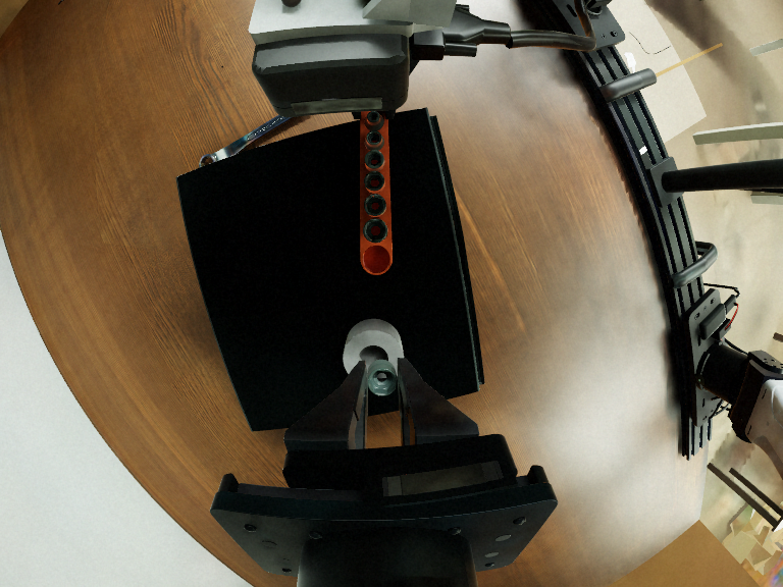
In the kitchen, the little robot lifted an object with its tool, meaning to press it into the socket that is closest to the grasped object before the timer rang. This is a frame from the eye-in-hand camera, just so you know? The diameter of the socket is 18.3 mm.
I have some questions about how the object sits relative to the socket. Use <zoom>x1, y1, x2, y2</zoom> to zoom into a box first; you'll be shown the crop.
<zoom>330, 300, 440, 410</zoom>
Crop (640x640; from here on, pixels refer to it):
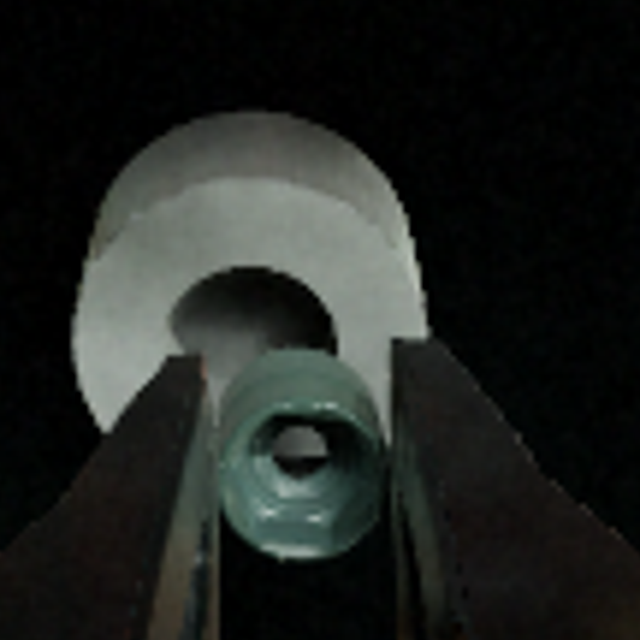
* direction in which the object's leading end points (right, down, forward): [-0.06, -0.04, 1.00]
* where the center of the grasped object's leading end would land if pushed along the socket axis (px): (294, 367)
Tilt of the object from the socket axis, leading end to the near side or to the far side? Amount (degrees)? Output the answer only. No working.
far side, 9°
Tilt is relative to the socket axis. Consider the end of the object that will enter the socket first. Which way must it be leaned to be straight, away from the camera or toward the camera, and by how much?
Toward the camera, 9°
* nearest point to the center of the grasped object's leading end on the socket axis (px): (248, 404)
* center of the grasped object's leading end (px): (296, 425)
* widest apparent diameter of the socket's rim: 176 px
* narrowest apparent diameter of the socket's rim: 161 px
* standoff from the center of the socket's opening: 14.4 mm
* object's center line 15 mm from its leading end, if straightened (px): (299, 493)
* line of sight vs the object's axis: 16°
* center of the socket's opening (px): (249, 348)
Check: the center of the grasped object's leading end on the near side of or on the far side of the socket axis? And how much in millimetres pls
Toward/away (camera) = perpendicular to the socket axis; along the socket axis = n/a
far side, 2.3 mm
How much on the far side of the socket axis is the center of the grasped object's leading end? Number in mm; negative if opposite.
2.3
